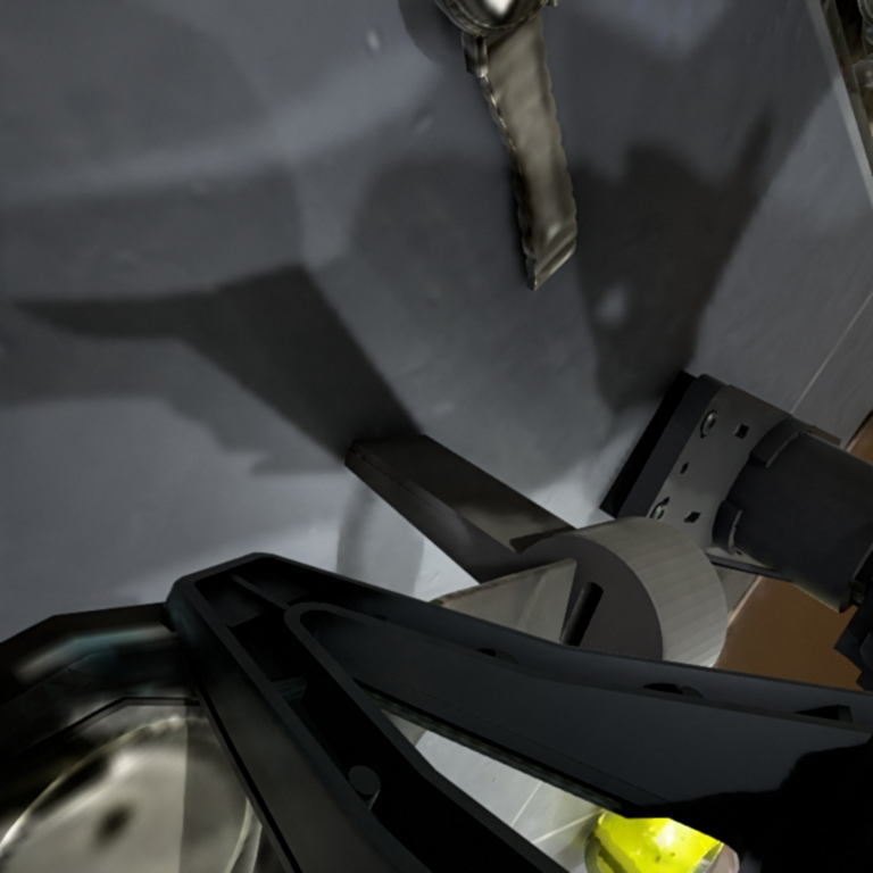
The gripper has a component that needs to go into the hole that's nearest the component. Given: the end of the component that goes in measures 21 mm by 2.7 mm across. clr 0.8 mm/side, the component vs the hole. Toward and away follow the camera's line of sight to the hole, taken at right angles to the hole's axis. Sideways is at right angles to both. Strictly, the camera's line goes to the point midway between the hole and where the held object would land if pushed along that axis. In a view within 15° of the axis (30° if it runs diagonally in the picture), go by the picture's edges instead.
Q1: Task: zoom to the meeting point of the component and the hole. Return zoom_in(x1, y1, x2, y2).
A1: zoom_in(440, 490, 680, 730)
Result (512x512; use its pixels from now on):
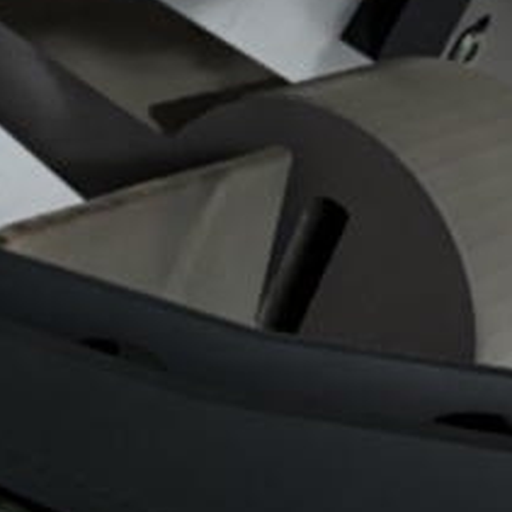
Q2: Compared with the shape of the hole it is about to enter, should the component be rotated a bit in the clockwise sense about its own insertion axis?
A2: Yes
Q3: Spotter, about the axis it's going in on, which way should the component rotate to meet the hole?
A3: Clockwise
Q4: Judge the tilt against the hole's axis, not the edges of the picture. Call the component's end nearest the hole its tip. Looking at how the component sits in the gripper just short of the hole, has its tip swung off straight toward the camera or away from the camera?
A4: Its tip has swung 4° away from the camera.
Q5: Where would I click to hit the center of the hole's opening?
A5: (287, 301)
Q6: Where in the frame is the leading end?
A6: (262, 252)
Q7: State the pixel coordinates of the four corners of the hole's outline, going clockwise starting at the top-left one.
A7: (315, 186), (352, 213), (261, 411), (227, 383)
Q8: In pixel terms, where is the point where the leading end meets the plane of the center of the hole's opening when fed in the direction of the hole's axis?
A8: (272, 248)
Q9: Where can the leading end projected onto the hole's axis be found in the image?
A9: (278, 304)
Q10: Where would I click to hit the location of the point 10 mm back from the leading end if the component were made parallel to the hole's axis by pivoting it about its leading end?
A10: (197, 275)
